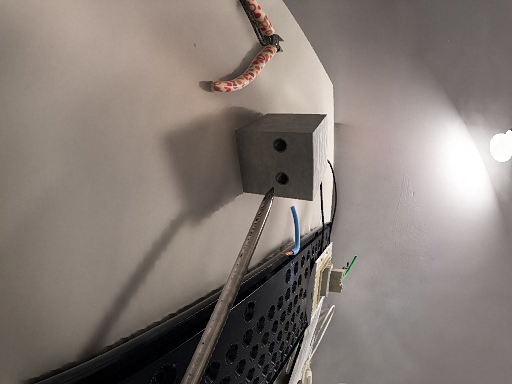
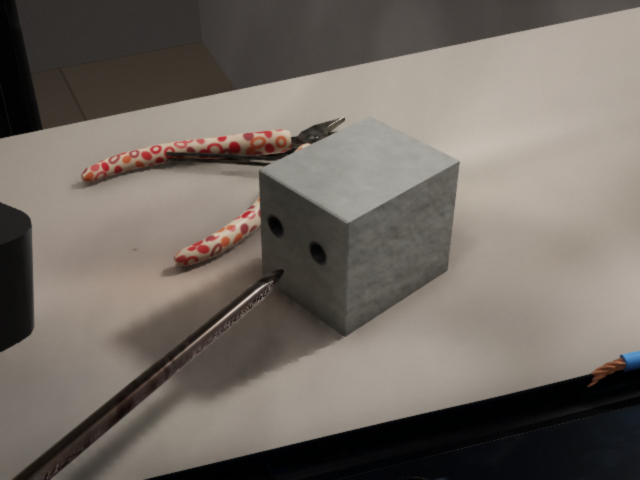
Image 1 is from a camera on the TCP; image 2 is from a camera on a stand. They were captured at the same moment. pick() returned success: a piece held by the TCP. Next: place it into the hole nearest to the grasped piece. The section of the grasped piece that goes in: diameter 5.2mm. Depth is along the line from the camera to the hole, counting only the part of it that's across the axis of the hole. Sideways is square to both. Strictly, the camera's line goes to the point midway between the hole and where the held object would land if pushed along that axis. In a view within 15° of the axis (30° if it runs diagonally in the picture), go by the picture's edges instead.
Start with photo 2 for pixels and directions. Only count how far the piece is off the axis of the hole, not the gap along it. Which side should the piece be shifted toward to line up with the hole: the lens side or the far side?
the lens side
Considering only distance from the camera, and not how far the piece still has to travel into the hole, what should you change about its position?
Move it closer to the camera
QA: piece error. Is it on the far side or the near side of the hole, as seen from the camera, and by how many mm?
Far side, 0.8 mm
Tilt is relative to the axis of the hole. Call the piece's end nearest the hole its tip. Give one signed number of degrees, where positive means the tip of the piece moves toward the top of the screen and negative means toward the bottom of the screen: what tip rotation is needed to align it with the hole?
-8
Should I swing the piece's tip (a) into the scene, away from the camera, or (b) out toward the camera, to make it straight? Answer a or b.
b
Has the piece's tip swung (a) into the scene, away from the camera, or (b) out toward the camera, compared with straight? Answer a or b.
a
